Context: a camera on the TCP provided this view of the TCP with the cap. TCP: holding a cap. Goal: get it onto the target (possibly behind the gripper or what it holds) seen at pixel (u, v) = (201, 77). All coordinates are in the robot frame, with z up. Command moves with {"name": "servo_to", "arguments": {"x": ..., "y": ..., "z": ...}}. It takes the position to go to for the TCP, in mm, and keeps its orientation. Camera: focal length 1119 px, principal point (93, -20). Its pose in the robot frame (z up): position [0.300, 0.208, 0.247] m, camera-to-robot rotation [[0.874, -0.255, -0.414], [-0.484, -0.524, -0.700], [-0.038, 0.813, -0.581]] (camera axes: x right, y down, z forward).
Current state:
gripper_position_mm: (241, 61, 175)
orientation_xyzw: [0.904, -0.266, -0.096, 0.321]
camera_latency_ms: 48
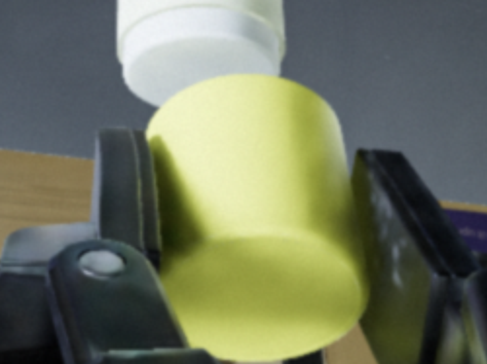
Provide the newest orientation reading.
[0.904, -0.266, -0.096, 0.321]
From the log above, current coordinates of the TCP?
(241, 61, 175)
